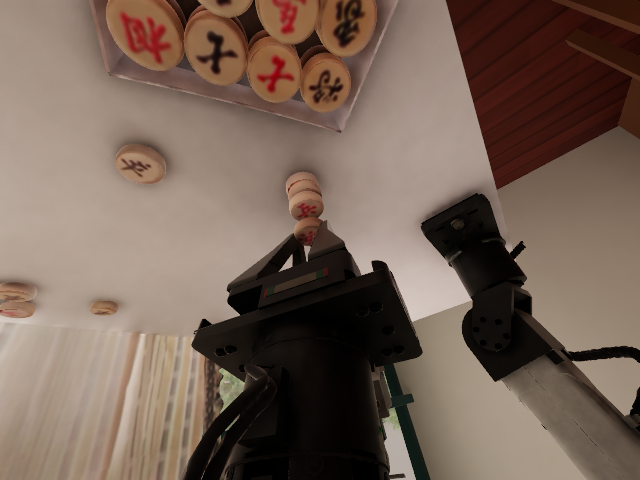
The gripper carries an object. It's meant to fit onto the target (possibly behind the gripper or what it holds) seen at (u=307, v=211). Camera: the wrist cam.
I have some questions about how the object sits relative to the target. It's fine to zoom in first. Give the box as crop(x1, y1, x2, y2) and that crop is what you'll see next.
crop(250, 170, 350, 270)
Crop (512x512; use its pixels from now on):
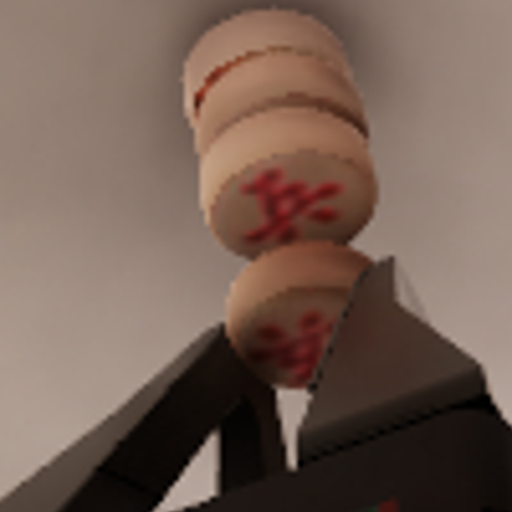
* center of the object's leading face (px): [308, 294]
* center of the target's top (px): [294, 213]
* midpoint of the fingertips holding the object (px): [318, 323]
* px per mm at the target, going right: 6.7
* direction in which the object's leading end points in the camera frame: [-0.12, -0.77, 0.63]
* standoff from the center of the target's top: 2.3 mm
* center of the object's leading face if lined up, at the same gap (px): [297, 225]
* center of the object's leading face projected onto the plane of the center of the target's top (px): [306, 283]

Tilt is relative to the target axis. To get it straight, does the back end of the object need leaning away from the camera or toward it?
Away from the camera

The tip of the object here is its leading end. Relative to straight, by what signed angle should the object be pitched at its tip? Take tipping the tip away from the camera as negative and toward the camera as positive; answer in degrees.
+4.6°

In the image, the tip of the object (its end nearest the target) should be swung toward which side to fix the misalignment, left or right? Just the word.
left

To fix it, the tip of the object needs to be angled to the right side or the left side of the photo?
It needs to be angled to the left side.

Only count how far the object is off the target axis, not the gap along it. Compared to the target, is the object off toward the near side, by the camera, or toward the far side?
Toward the far side, 17.1 mm.

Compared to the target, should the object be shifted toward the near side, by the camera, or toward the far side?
Toward the near side, 17.1 mm.
